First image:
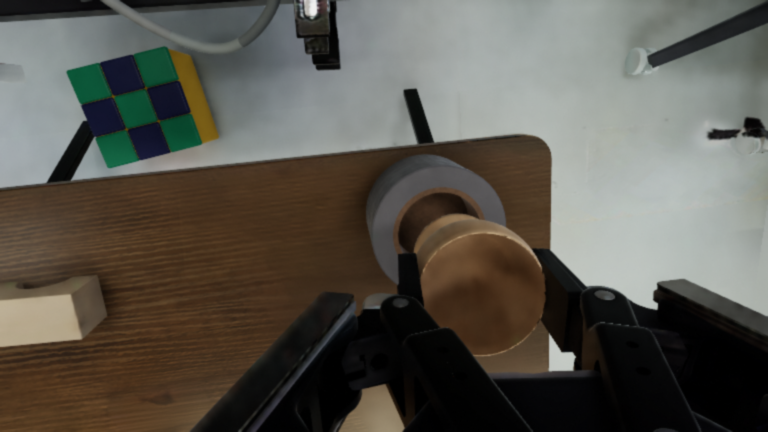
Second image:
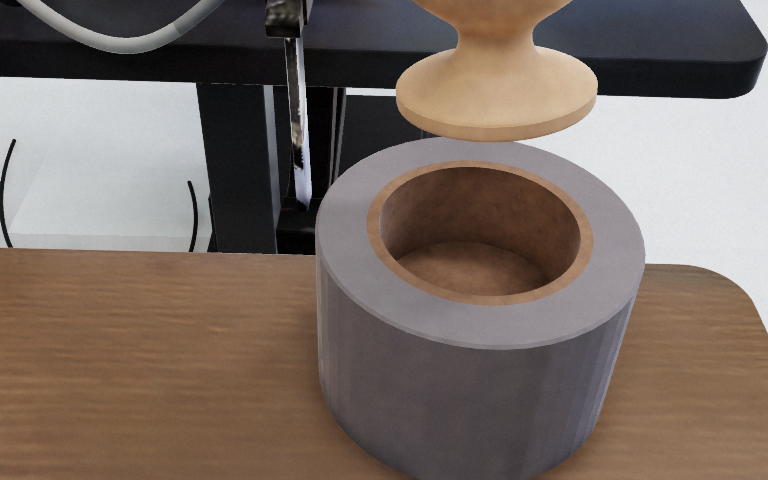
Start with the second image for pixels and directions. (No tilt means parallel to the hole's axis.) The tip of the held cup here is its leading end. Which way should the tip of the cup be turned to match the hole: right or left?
Left
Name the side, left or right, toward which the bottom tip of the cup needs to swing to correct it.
left
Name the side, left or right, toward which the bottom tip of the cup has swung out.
right
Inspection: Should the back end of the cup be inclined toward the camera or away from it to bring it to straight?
The back end should be inclined 6° toward the camera.
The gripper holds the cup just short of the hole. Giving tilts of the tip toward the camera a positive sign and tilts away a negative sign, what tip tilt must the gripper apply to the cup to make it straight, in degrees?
-6°
